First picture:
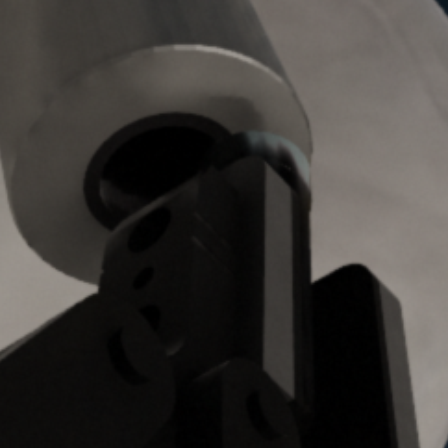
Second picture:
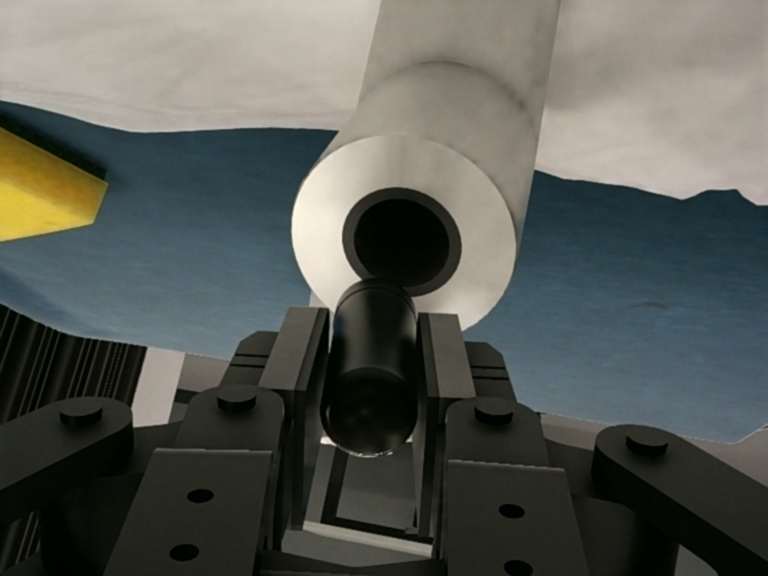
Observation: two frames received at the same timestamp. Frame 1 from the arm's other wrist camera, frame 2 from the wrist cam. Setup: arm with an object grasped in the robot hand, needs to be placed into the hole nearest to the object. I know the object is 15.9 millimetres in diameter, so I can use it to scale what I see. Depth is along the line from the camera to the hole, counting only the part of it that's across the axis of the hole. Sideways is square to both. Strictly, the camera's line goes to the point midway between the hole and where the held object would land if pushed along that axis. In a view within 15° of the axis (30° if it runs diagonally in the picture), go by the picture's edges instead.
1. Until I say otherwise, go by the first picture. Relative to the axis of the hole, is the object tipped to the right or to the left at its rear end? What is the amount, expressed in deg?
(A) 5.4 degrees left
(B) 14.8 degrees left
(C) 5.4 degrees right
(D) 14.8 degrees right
B

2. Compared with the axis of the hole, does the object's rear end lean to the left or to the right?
left

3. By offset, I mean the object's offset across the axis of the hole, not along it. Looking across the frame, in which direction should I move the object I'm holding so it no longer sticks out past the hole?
To the left.

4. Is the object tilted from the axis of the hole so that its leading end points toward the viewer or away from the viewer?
away

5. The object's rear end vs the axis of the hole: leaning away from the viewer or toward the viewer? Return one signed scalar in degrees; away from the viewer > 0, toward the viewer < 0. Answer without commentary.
-5.2

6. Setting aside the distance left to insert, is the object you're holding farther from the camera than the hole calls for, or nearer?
Nearer

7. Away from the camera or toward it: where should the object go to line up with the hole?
Away from it
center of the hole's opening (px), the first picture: [164, 178]
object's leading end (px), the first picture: [254, 175]
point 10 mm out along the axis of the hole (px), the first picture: [179, 223]
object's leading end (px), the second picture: [375, 316]
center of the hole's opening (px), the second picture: [401, 244]
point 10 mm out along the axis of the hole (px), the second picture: [390, 267]
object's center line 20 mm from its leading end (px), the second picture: [372, 354]
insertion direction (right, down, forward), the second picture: [0.21, -0.48, 0.85]
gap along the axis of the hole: 8.4 mm
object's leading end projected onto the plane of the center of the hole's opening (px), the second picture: [384, 295]
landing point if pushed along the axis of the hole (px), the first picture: [239, 139]
